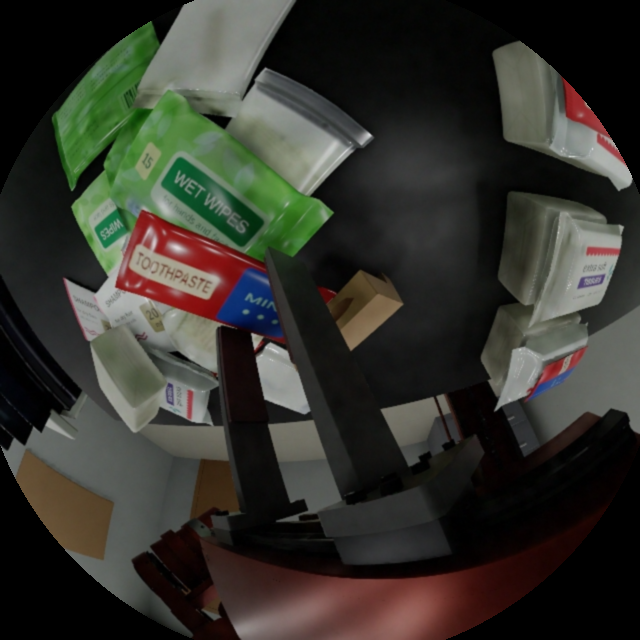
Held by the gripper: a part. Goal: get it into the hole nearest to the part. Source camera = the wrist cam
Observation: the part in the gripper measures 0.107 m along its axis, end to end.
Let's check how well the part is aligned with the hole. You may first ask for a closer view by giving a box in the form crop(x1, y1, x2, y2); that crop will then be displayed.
crop(0, 110, 380, 490)
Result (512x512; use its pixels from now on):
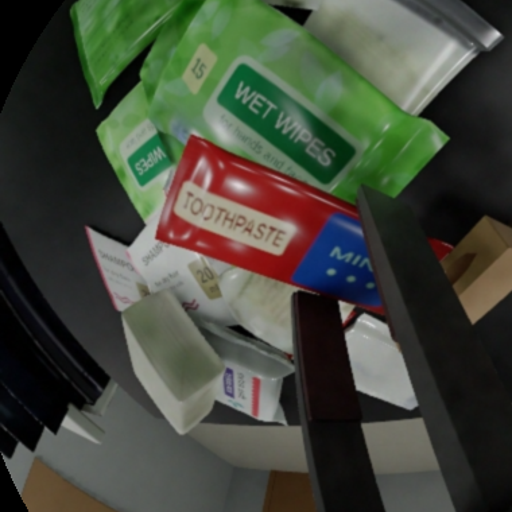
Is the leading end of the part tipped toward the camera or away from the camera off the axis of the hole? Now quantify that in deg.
9° toward
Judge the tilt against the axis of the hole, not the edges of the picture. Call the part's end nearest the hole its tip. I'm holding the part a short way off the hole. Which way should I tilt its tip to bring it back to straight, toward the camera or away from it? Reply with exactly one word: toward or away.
away
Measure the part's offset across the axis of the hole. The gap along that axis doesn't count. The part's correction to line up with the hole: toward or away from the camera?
Away
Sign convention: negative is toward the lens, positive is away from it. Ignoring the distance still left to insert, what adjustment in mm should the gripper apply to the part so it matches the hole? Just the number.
5.6
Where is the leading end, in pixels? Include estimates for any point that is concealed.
(417, 284)
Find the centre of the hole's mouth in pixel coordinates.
(440, 287)
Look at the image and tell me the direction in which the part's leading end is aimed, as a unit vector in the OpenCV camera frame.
[0.76, 0.28, 0.59]
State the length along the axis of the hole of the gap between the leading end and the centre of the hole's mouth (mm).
20.7
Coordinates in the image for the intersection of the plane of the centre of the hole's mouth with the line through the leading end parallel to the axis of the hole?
(449, 288)
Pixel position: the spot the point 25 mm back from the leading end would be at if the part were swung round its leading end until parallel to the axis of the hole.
(370, 277)
